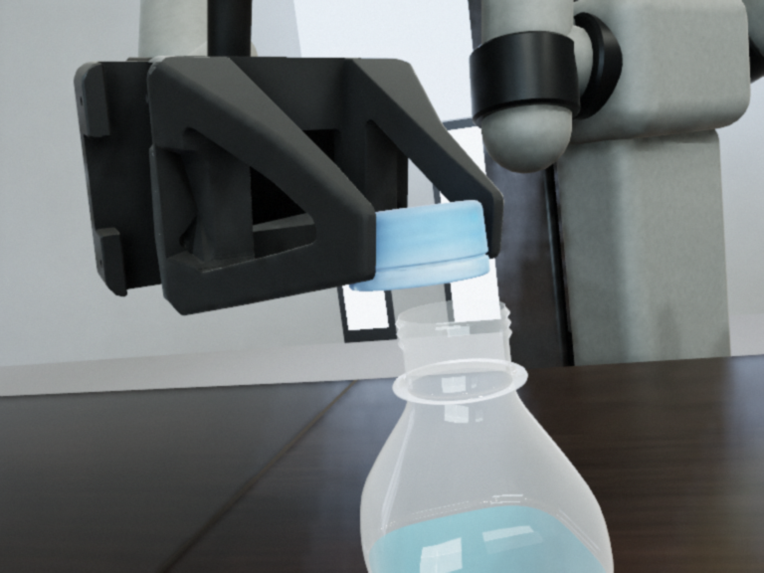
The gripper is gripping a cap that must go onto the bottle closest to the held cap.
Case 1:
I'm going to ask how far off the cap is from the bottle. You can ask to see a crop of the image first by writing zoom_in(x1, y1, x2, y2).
zoom_in(250, 140, 560, 450)
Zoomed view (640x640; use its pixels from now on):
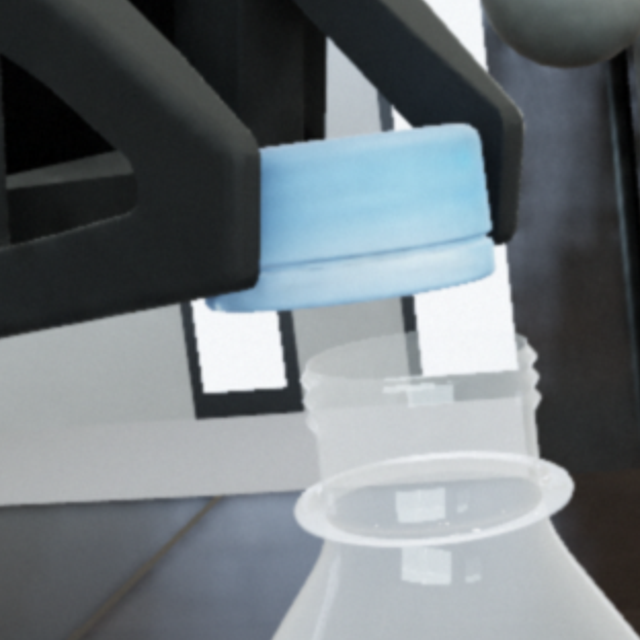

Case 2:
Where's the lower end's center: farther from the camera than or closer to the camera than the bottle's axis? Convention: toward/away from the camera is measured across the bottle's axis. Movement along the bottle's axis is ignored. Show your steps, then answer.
Lower end at [350, 290], bottle at [416, 357]
Gap along the axis ≈ 10.3 mm
Pushed straight on, it lands at [362, 386]
Its miss has a component of 22.6 px closer to the camera
Scale that way ≈ 1.88 px/mm
Offset = 22.6 / 1.88 = 12.0 mm
Answer: closer

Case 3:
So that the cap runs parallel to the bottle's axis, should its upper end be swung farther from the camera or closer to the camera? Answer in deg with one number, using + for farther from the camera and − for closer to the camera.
-4
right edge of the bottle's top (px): [535, 343]
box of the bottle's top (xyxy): [300, 332, 535, 386]
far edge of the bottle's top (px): [411, 335]
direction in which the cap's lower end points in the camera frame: [0.13, 0.99, 0.09]
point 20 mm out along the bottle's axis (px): [396, 183]
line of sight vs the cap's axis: 85°
